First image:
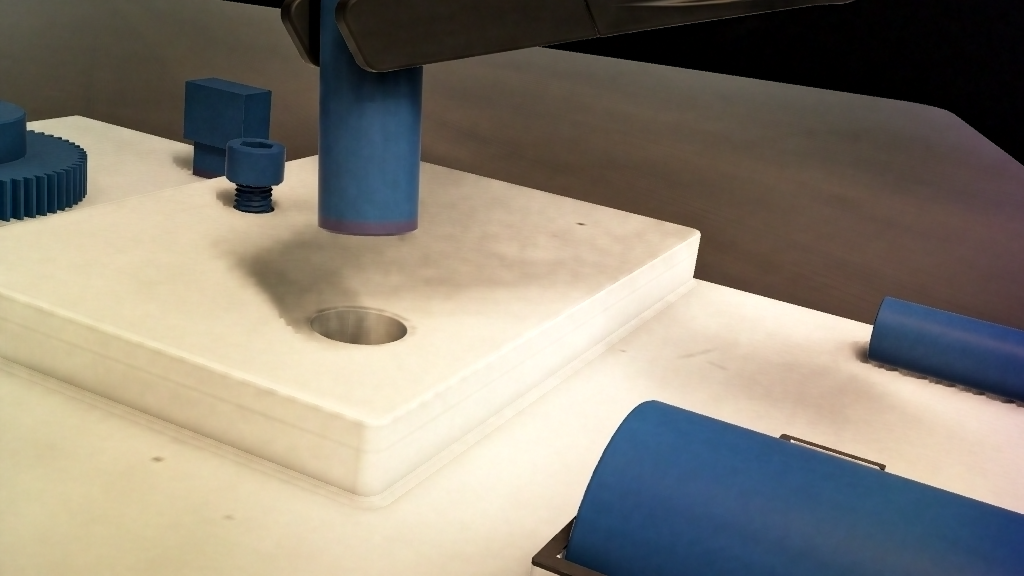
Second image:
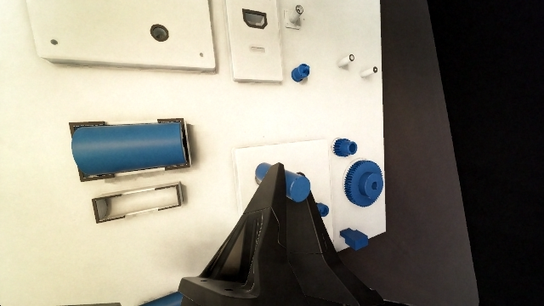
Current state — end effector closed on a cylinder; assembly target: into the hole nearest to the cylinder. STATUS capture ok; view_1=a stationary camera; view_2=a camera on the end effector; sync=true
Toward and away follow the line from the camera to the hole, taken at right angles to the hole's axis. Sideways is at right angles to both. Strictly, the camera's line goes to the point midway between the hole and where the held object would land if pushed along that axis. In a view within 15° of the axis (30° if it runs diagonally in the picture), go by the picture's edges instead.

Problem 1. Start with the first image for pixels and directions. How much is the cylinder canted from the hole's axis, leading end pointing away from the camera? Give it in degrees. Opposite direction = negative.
-8
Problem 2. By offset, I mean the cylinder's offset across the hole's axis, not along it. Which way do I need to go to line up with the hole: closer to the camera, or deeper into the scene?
Deeper into the scene.
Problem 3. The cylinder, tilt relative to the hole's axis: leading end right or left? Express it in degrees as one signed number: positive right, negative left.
4
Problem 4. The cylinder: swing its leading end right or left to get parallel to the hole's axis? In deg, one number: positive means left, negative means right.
4
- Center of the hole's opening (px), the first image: [359, 325]
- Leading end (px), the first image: [367, 229]
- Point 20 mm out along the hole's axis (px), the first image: [369, 216]
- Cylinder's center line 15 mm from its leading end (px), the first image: [370, 135]
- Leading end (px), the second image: [263, 171]
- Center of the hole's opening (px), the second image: [263, 177]
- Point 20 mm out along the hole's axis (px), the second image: [271, 181]
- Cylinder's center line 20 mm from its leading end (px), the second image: [275, 177]
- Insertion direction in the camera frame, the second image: [-0.38, -0.06, 0.92]
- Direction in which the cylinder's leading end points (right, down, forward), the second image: [-0.50, -0.12, 0.85]
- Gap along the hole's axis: 21.4 mm
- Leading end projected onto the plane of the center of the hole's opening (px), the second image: [256, 168]
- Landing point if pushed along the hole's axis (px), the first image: [356, 352]
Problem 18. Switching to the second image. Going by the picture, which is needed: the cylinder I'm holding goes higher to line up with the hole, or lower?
lower
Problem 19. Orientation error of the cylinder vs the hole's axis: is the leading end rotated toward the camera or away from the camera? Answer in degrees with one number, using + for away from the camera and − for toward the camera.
-9
